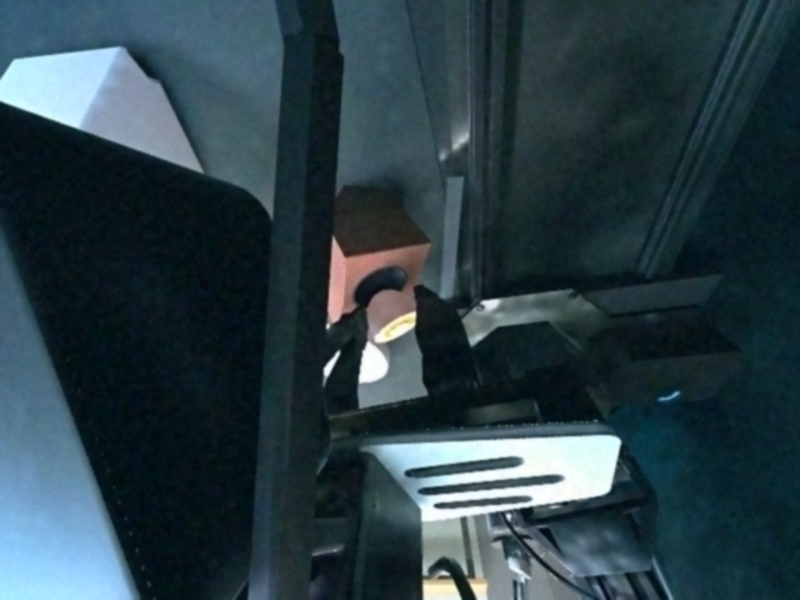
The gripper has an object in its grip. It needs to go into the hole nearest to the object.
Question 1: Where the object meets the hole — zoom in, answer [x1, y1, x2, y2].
[320, 210, 450, 340]
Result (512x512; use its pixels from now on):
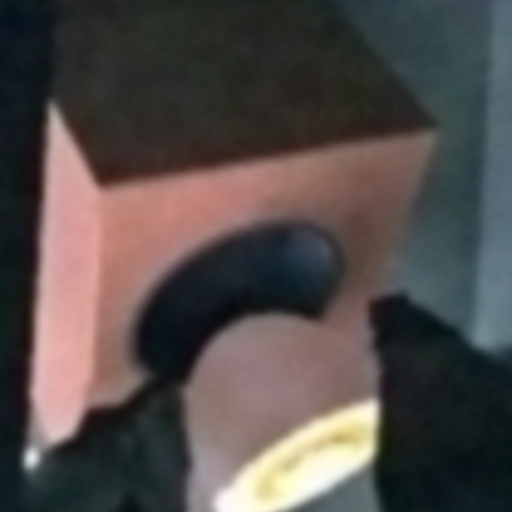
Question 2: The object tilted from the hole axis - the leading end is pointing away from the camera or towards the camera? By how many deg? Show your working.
If it were straight, the object would be seen about 56° from end-on
It's seen about 65° from end-on
Its back end leans 65 - 56 = 9° away from the camera, so its leading end points towards the camera
Answer: 9° towards
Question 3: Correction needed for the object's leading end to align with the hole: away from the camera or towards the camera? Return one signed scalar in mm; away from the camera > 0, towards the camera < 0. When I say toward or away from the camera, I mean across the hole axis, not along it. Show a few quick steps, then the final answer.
Leading end at (234, 331), hole at (238, 310)
Gap along the axis ≈ 0.8 mm
Pushed straight in, it lands at (233, 328)
Its miss has a component of 12.8 px away from the camera
Scale that way ≈ 3.15 px/mm
Offset = 12.8 / 3.15 = 4.1 mm
Answer: -4.1
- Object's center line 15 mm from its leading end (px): (273, 398)
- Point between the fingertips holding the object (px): (285, 354)
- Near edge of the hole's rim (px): (204, 250)
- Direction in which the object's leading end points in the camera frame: [-0.48, -0.79, 0.37]
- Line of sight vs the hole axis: 55°
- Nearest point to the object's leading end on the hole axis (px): (240, 313)
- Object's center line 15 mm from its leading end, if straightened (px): (271, 393)
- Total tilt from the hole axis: 9°
